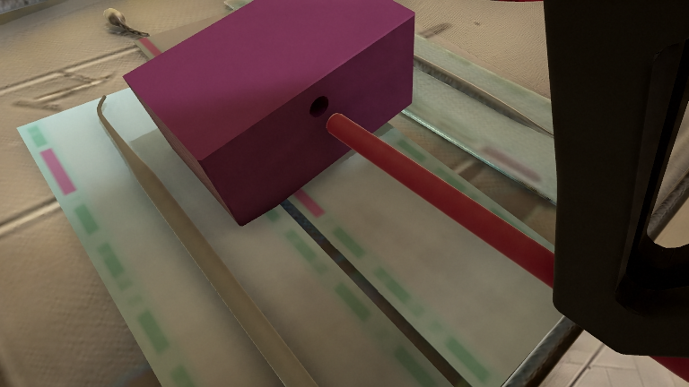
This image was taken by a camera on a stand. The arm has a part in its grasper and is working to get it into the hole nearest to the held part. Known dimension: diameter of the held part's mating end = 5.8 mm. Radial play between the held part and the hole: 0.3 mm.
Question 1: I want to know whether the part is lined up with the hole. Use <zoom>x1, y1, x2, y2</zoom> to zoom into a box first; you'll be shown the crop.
<zoom>260, 30, 430, 200</zoom>
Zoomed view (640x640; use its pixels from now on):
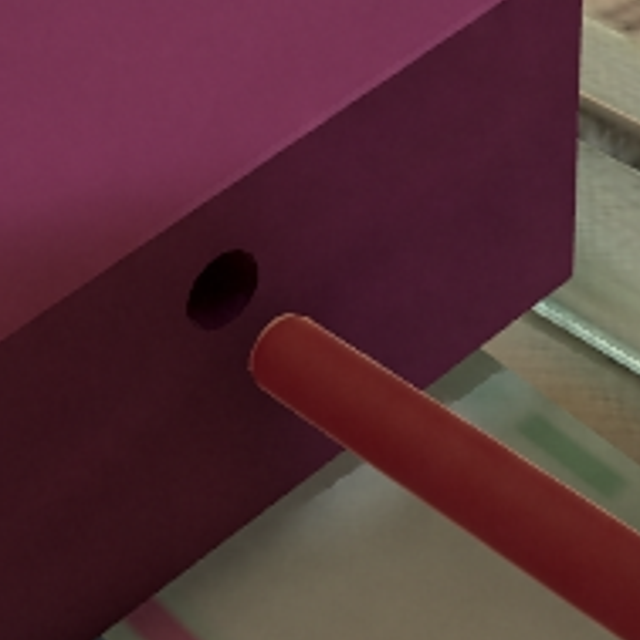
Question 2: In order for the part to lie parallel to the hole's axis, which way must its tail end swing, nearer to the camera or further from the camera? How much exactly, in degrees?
Nearer, 7°
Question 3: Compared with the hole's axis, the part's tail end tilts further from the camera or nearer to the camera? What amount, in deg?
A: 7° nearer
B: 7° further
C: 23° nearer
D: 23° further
B
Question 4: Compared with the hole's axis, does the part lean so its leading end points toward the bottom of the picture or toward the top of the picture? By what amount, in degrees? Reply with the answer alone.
Down, 4°
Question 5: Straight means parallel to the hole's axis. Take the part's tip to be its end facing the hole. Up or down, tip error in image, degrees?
Down 4°
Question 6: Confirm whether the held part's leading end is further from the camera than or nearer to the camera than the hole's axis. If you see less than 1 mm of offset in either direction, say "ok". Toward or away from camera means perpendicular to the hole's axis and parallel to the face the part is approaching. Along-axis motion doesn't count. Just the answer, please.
Nearer
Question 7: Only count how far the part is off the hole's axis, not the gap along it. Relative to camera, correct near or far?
Far
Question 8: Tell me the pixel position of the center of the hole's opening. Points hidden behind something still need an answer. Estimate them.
x=223, y=290
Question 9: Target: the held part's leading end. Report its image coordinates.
x=273, y=345
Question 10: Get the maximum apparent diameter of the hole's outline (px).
92 px
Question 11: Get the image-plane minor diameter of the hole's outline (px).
56 px
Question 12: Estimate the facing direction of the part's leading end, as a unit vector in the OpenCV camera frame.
[-0.75, -0.56, 0.37]
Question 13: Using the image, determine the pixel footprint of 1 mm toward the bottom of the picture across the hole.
14.4
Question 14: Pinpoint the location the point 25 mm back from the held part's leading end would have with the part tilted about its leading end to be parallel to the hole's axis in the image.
x=547, y=565
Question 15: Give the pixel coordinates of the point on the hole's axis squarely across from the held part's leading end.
x=301, y=352
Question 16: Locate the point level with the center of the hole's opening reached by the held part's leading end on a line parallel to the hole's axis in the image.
x=194, y=283
